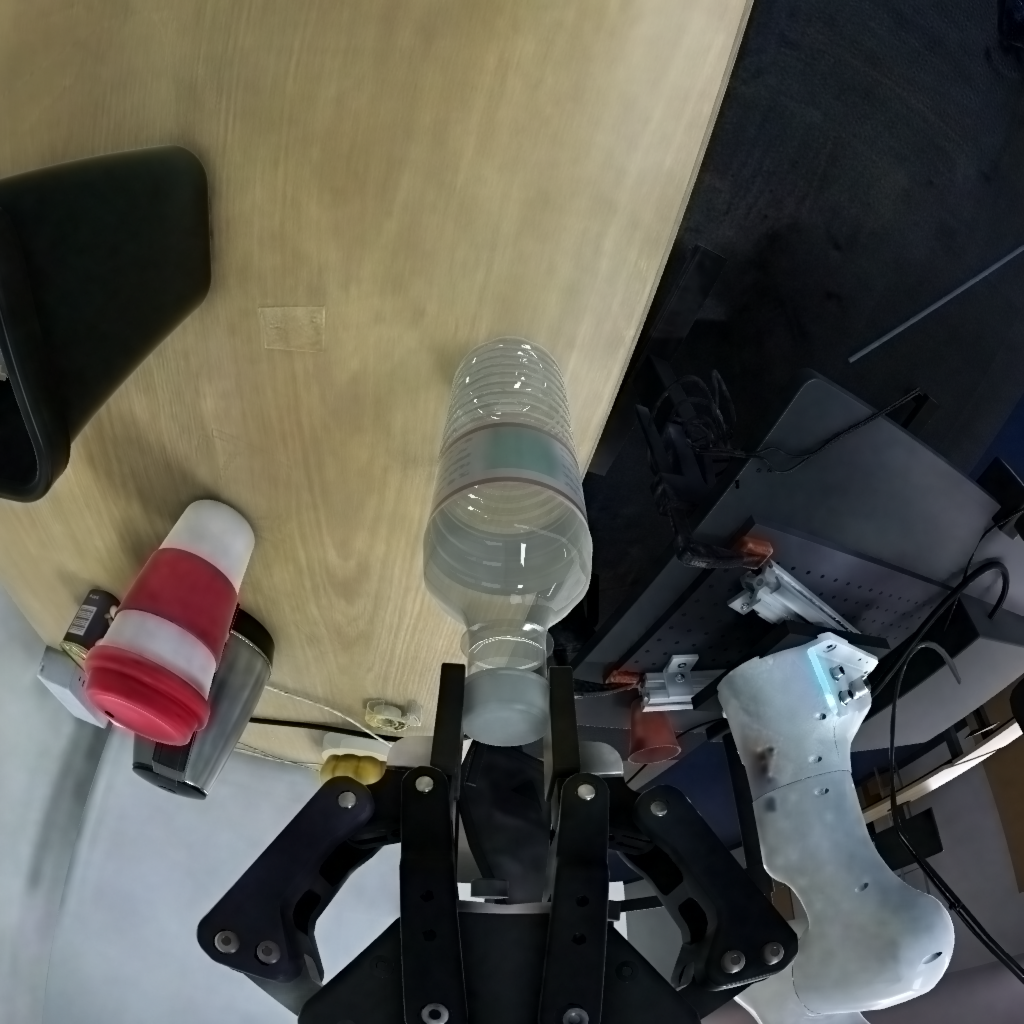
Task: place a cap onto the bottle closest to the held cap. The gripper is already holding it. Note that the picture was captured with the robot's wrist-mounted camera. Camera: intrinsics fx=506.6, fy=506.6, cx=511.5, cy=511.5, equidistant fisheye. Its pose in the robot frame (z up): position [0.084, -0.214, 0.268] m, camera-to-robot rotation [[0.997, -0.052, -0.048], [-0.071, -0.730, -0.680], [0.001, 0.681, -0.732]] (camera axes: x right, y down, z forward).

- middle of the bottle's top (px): [506, 657]
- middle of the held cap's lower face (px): [505, 693]
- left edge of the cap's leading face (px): [457, 692]
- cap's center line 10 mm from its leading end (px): [504, 721]
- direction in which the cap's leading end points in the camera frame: [0.01, -0.61, 0.79]
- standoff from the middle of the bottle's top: 13 mm

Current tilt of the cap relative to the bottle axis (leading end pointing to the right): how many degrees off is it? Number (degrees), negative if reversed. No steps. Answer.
+1

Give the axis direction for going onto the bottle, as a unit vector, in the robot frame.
[0.00, 0.00, -1.00]

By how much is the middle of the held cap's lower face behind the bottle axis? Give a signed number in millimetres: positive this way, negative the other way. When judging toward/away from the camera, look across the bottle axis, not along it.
0

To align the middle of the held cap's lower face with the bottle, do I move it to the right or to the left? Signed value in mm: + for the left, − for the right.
0

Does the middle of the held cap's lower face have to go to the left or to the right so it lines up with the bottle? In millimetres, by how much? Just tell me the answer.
0 mm

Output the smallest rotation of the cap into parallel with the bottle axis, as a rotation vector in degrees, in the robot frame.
[6, 0, 0]

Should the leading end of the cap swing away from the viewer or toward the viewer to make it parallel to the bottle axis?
toward

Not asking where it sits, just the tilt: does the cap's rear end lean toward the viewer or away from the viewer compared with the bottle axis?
toward
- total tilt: 6°
